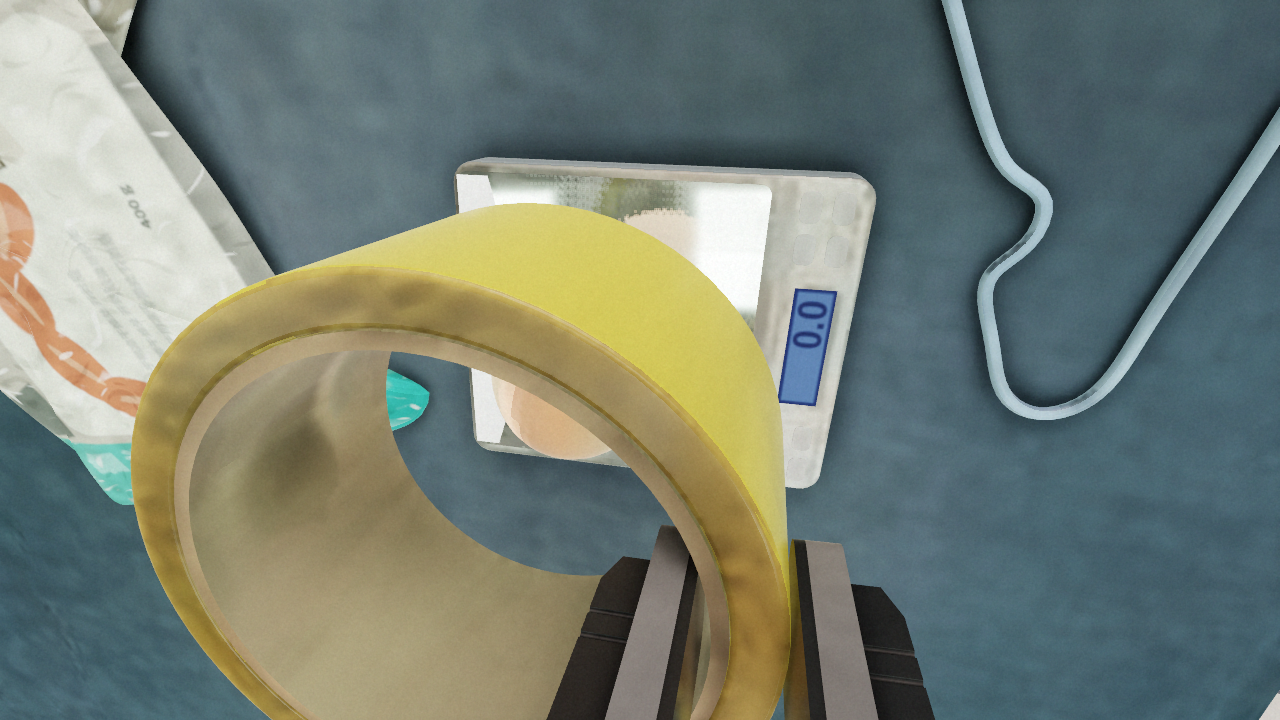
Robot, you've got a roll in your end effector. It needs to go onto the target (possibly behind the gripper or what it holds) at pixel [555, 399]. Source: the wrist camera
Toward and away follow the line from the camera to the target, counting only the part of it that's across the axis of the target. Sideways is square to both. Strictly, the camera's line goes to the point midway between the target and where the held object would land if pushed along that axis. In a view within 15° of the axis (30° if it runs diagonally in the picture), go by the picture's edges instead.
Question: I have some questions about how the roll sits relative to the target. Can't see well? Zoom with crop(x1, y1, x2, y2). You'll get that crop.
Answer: crop(250, 40, 930, 720)
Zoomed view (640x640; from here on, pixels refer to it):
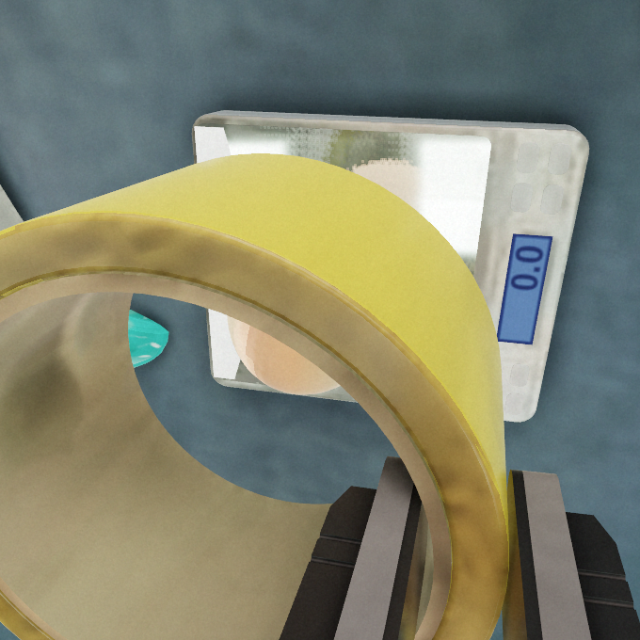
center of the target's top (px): (287, 338)
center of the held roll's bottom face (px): (283, 369)
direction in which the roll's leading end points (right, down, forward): [0.19, -0.38, 0.90]
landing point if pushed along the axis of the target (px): (302, 338)
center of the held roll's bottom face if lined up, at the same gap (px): (266, 369)

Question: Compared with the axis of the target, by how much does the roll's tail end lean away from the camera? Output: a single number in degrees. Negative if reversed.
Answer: -1

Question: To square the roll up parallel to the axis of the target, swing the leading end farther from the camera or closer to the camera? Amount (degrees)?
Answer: 1° closer

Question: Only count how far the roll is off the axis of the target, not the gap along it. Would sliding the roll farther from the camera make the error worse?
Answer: No

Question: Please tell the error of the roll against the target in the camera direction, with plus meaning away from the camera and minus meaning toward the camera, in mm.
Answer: -2.6 mm

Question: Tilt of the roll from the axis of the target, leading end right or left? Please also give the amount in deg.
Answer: 1° right
